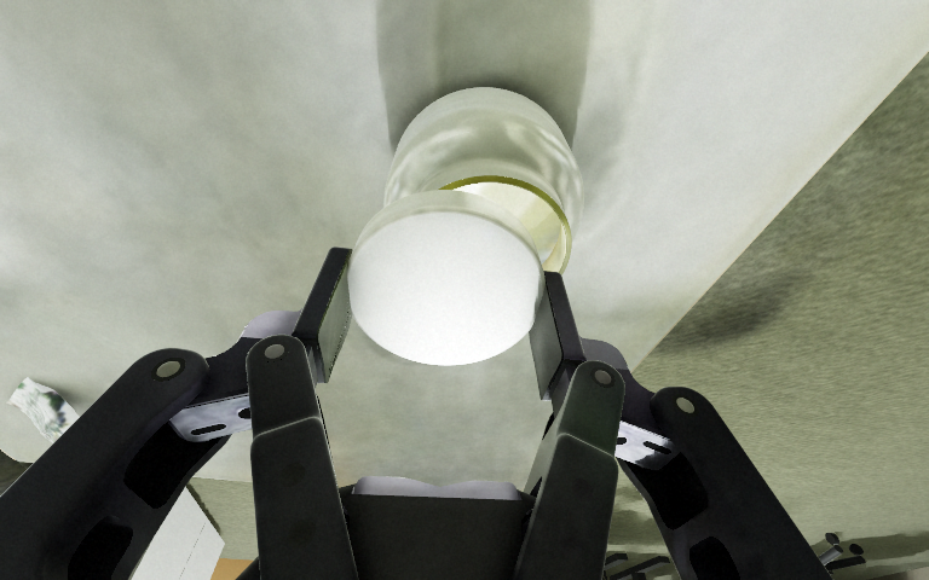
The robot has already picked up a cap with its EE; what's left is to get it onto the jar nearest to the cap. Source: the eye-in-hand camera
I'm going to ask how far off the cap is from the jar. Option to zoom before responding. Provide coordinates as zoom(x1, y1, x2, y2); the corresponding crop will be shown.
zoom(200, 80, 590, 470)
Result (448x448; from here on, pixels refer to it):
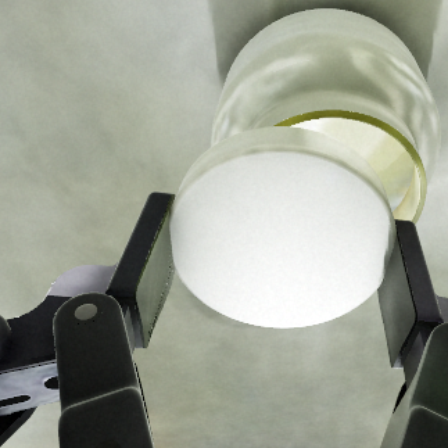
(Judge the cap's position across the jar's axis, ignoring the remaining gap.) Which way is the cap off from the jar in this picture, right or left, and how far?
Left, 14 mm
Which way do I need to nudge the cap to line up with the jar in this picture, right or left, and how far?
Right, 14 mm
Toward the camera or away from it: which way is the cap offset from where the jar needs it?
Away
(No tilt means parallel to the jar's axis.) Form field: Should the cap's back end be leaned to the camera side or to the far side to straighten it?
The back end should be leaned 4° to the far side.
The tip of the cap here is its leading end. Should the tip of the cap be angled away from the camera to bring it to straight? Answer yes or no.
no
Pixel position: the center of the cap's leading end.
[283, 226]
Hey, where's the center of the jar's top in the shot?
[328, 203]
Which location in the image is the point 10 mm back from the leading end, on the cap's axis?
[282, 247]
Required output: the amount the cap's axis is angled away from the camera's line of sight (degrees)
36
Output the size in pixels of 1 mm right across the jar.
3.3
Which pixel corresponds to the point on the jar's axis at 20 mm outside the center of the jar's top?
[331, 248]
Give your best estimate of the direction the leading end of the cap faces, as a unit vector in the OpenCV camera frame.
[-0.01, -0.61, 0.79]
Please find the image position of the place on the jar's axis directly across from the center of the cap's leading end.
[329, 214]
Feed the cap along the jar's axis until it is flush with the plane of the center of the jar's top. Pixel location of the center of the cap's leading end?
[284, 215]
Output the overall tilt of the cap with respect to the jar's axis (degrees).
5
